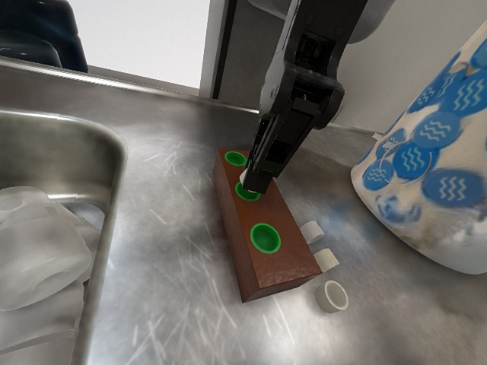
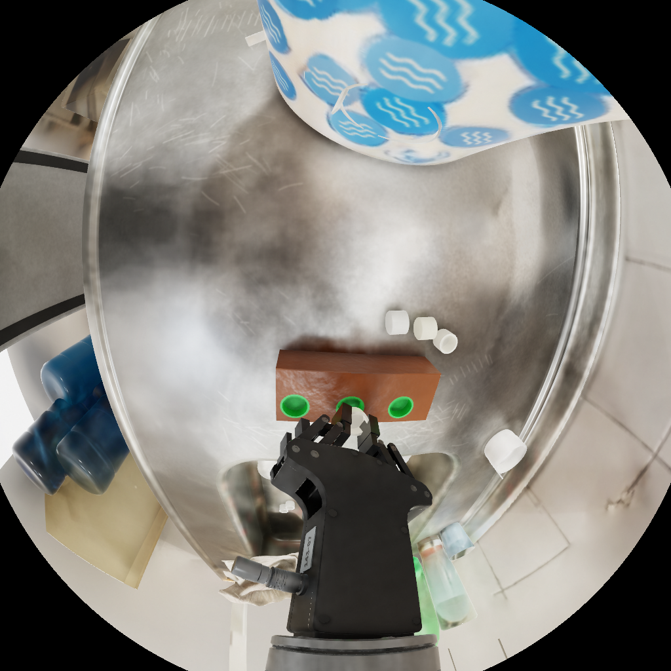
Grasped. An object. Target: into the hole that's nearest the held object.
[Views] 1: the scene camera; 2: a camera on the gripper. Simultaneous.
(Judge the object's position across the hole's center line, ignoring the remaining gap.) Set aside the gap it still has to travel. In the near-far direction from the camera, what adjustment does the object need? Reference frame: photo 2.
Move it nearer the camera.

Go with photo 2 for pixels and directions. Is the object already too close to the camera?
No

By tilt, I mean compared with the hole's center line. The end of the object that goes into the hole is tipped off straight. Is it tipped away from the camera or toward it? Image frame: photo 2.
away

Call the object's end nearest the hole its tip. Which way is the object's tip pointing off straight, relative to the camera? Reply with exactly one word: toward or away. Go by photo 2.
away

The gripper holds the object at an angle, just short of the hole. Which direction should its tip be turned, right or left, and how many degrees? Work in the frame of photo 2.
Right, 6 degrees

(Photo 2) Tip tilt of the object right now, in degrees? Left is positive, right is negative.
+6°

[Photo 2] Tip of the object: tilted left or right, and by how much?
Left by 6°
